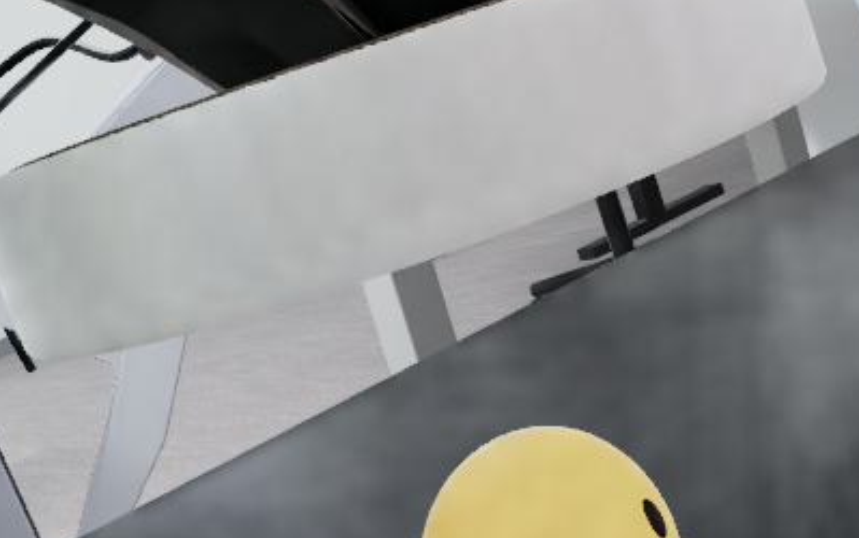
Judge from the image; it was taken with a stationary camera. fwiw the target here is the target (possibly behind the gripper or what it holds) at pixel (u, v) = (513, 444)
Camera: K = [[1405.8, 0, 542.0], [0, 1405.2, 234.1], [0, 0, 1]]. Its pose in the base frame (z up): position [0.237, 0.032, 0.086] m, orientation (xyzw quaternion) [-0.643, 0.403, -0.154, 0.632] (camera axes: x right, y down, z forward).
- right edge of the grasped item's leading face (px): (812, 73)
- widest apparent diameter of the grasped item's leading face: 847 px
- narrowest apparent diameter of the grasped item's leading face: 90 px
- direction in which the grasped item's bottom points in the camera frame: [0.32, 0.93, 0.15]
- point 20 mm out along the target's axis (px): (452, 267)
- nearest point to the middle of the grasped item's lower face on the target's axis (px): (435, 219)
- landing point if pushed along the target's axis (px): (507, 418)
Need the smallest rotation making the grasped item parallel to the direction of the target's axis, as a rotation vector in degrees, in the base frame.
[1, 0, 0]
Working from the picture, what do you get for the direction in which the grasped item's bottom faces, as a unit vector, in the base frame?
[0.00, -0.01, -1.00]
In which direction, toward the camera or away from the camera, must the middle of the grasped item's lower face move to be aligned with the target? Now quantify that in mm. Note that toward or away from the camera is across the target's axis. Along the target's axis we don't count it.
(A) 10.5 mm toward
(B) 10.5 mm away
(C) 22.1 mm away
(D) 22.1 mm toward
A
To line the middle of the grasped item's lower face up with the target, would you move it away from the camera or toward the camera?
toward
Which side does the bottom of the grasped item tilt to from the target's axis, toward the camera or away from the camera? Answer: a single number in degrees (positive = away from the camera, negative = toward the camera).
0
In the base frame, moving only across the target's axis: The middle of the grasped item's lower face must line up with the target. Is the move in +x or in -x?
-x
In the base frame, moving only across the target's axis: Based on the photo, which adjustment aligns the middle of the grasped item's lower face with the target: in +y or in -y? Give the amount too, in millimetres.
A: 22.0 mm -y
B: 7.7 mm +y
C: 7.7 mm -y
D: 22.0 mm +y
C
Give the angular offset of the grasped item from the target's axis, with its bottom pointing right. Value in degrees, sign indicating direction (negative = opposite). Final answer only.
+1
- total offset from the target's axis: 10.6 mm
